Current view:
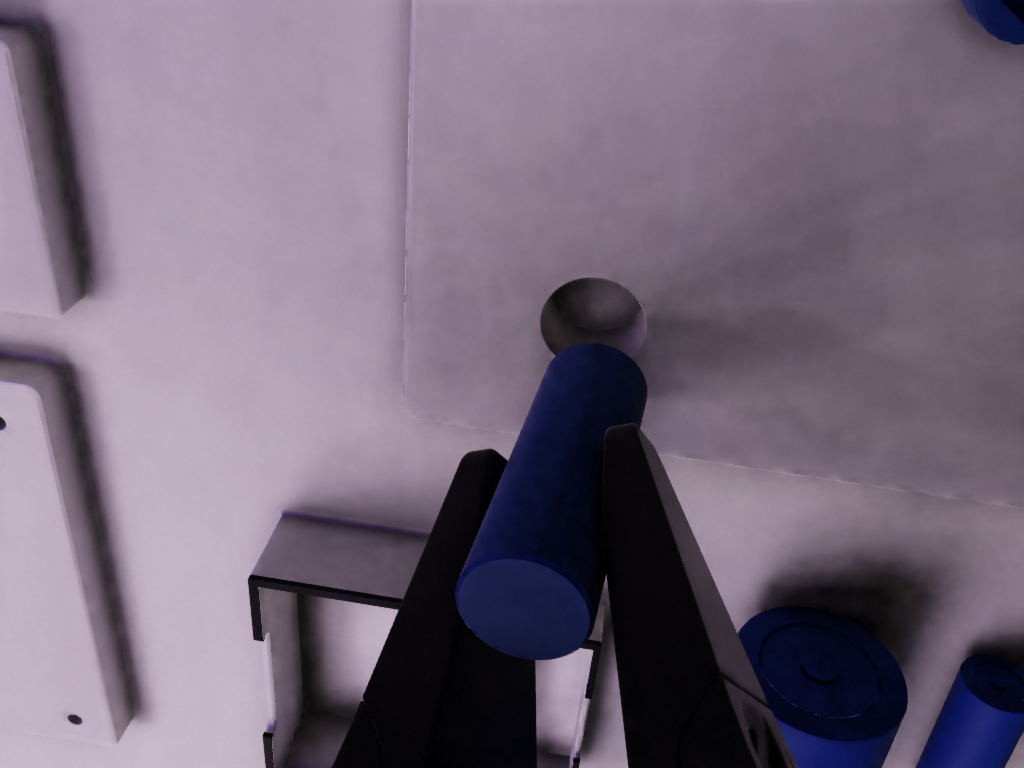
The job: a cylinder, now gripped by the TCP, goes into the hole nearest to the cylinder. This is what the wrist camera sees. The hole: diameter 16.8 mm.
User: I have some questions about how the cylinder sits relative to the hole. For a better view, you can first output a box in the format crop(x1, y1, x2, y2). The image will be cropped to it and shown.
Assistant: crop(340, 160, 880, 700)
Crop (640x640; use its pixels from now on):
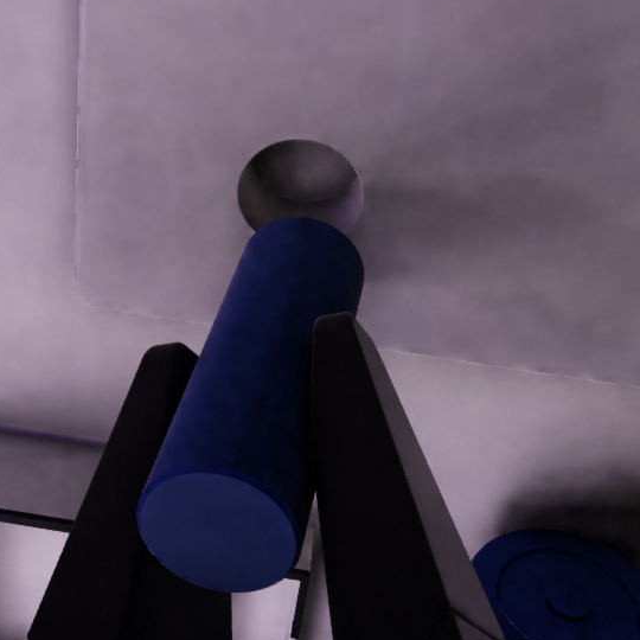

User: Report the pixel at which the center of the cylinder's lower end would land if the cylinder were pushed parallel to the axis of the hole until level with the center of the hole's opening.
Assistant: (307, 228)

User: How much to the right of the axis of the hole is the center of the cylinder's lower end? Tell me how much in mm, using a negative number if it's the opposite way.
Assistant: 1.7

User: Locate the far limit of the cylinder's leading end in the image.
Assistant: (295, 320)

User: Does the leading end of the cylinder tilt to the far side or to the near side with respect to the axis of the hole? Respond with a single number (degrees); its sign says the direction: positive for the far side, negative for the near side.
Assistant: 0

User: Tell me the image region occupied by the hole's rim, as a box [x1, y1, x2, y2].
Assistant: [238, 140, 361, 249]

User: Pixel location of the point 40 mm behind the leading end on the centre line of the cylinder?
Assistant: (237, 471)

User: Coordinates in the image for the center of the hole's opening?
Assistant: (299, 196)

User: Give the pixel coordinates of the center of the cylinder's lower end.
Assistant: (302, 269)

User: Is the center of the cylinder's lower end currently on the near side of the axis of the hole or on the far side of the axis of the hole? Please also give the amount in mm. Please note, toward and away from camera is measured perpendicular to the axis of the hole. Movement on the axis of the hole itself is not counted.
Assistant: far side, 4.9 mm

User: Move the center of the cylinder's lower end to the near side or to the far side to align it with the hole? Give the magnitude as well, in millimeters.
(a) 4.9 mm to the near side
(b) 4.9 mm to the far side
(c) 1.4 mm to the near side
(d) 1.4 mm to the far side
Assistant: a

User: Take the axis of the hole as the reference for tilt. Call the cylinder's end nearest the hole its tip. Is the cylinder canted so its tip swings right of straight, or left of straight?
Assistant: Right

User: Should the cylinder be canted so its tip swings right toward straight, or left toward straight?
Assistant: Left
